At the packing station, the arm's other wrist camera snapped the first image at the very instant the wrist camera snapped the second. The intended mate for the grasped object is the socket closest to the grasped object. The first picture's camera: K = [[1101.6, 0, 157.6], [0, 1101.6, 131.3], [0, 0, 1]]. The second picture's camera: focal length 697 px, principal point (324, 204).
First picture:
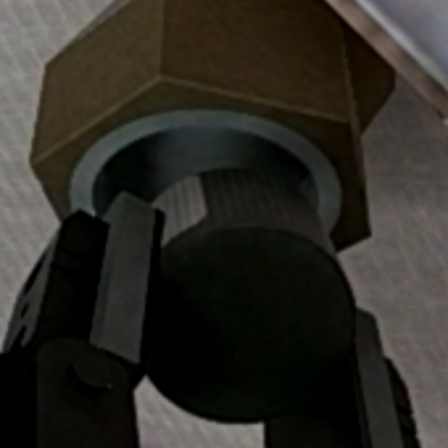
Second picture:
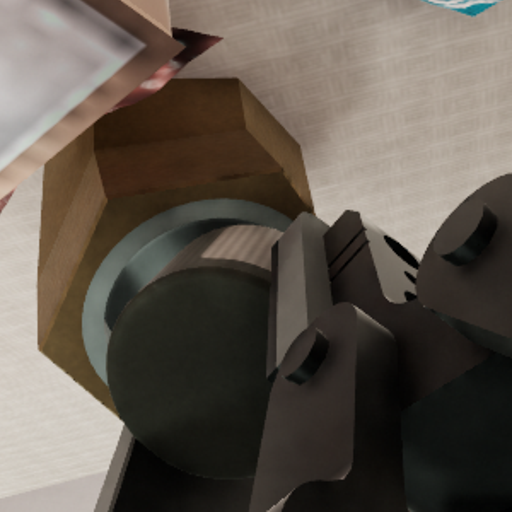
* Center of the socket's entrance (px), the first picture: (204, 203)
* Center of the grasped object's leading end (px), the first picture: (229, 258)
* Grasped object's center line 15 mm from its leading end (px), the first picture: (239, 303)
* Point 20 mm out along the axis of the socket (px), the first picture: (202, 311)
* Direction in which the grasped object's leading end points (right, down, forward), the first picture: [-0.04, -0.32, 0.95]
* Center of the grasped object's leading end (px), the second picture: (251, 314)
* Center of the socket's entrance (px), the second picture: (212, 313)
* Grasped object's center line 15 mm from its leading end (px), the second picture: (229, 354)
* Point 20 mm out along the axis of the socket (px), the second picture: (242, 382)
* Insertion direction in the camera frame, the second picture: [-0.36, -0.38, 0.85]
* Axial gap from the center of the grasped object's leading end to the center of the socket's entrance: 7.3 mm
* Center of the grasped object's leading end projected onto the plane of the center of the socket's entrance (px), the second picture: (239, 292)
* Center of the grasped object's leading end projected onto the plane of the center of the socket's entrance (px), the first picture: (229, 221)

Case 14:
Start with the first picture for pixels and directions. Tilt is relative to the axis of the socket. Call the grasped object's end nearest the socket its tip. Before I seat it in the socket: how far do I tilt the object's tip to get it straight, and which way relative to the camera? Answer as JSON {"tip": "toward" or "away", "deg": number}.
{"tip": "toward", "deg": 29}

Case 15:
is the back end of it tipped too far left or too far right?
right

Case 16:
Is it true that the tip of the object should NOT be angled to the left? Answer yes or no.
yes

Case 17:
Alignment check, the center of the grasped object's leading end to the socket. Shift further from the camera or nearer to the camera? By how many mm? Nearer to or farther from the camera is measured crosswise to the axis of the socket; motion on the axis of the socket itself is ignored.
Nearer, 4.4 mm

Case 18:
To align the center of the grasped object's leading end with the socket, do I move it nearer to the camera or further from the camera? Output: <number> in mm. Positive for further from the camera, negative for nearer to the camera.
-4.4
